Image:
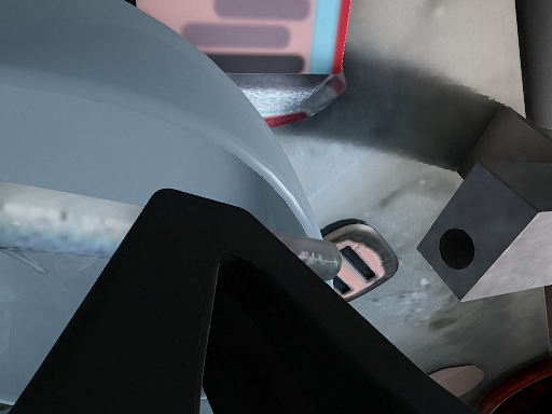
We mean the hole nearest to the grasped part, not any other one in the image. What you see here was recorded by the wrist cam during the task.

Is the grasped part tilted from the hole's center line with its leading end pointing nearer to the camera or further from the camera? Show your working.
If it were straight, the grasped part would be seen about 55° from end-on
It's seen about 45° from end-on
Its rear end leans 55 - 45 = 10° nearer to the camera, so its leading end points further from the camera
Answer: Further
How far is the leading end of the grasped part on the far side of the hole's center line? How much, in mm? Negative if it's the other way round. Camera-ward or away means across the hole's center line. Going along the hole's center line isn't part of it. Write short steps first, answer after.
Leading end at [331, 261], hole at [456, 248]
Gap along the axis ≈ 34.4 mm
Pushed straight in, it lands at [455, 249]
Its miss has a component of 0.2 px further from the camera
Scale that way ≈ 3.74 px/mm
Offset = 0.2 / 3.74 = 0.1 mm
Answer: 0.1
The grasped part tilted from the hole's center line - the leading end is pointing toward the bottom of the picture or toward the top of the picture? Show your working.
Leading end at [331, 261]
50 mm back along its center line: [23, 218]
If it were straight, that would be at [15, 294]
The difference has a component of 69.4 px toward the top of the picture
At about 8.23 px/mm, that's 69.4 / 8.23 = 8.4 mm
Its rear end leans asin(8.4 / 50) = 10° that way, so its leading end points toward the bottom of the picture
Answer: Down
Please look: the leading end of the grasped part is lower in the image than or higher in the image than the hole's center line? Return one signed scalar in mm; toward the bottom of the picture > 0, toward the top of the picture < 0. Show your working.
Leading end at [331, 261], hole at [456, 248]
Gap along the axis ≈ 34.4 mm
Pushed straight in, it lands at [455, 249]
Its miss has a component of 0.1 px toward the bottom of the picture
Scale that way ≈ 4.47 px/mm
Offset = 0.1 / 4.47 = 0.0 mm
Answer: 0.0
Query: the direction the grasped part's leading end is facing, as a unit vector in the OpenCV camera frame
[0.78, 0.18, 0.59]
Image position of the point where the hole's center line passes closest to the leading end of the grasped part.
[331, 261]
